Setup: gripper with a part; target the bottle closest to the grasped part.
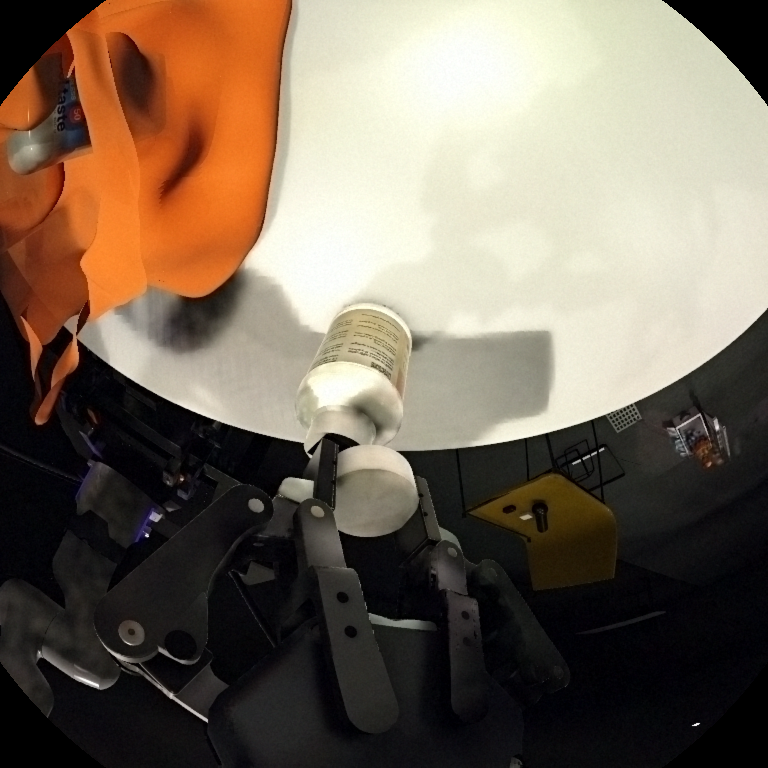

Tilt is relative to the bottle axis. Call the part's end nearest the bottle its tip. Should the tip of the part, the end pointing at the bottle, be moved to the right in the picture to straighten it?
Yes
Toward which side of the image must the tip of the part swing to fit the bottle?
Right
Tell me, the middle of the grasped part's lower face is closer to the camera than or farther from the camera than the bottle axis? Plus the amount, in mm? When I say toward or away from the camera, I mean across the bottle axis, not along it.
3.7 mm closer
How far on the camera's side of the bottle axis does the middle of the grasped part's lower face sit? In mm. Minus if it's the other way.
+3.7
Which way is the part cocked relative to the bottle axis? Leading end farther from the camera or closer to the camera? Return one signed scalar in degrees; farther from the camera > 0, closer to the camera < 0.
+21
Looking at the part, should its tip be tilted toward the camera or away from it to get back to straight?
toward
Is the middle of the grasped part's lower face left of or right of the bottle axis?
Right
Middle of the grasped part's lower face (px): (367, 481)
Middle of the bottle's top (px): (335, 453)
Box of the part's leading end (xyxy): [322, 444, 412, 512]
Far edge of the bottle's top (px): (333, 470)
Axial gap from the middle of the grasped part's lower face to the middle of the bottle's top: 12.6 mm
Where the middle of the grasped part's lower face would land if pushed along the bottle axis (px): (372, 458)
